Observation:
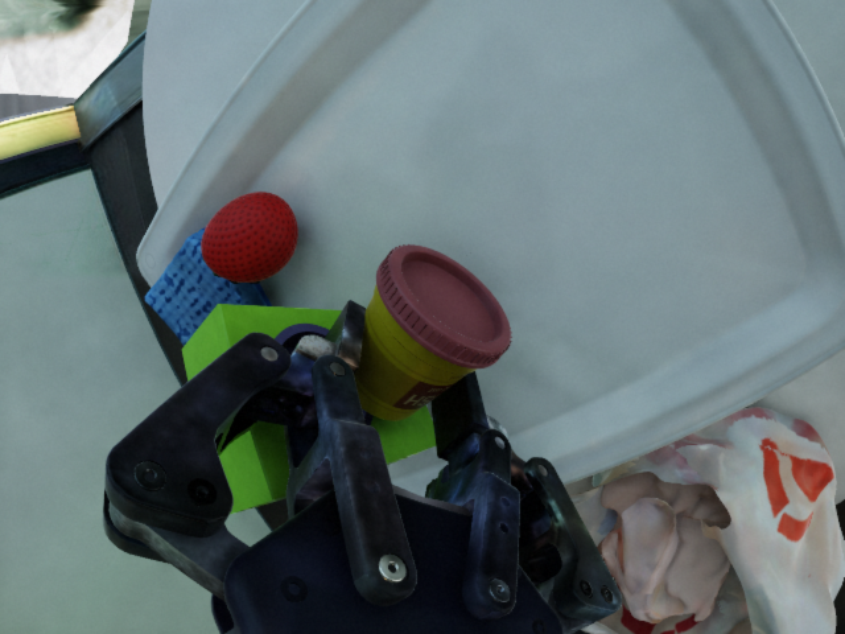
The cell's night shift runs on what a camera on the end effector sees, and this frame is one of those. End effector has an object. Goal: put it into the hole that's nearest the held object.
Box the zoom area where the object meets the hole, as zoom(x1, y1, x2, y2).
zoom(180, 240, 570, 630)
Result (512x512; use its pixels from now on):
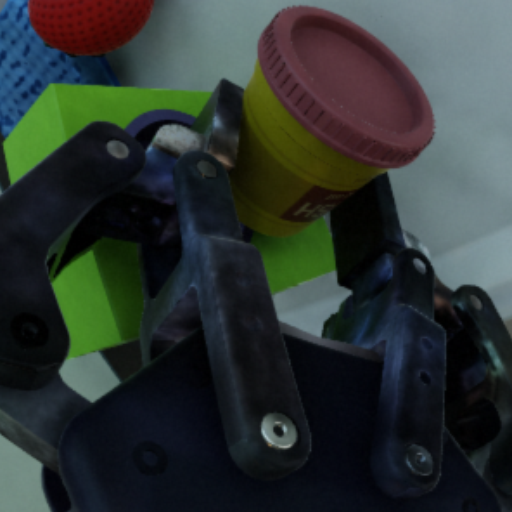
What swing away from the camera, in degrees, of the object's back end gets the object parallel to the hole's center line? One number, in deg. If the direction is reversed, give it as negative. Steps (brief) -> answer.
If it were straight, the object would be seen about 50° from end-on
It's seen about 49° from end-on
Its back end leans 50 - 49 = 1° closer to the camera, so its leading end points farther from the camera
=> 1
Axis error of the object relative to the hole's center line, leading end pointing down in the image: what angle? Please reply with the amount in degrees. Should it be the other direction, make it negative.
15
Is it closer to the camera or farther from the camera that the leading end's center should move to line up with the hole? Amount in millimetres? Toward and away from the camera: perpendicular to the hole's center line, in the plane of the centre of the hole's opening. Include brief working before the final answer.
Leading end at (262, 186), hole at (189, 186)
Gap along the axis ≈ 6.2 mm
Pushed straight in, it lands at (249, 194)
Its miss has a component of 46.6 px farther from the camera
Scale that way ≈ 2.3 px/mm
Offset = 46.6 / 2.3 = 20.3 mm
=> Closer, 20.3 mm
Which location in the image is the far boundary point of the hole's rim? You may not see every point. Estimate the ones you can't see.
(232, 163)
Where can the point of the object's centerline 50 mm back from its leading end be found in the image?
(358, 72)
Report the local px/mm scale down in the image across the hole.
3.5
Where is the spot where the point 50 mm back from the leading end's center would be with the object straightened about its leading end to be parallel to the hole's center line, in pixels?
(392, 110)
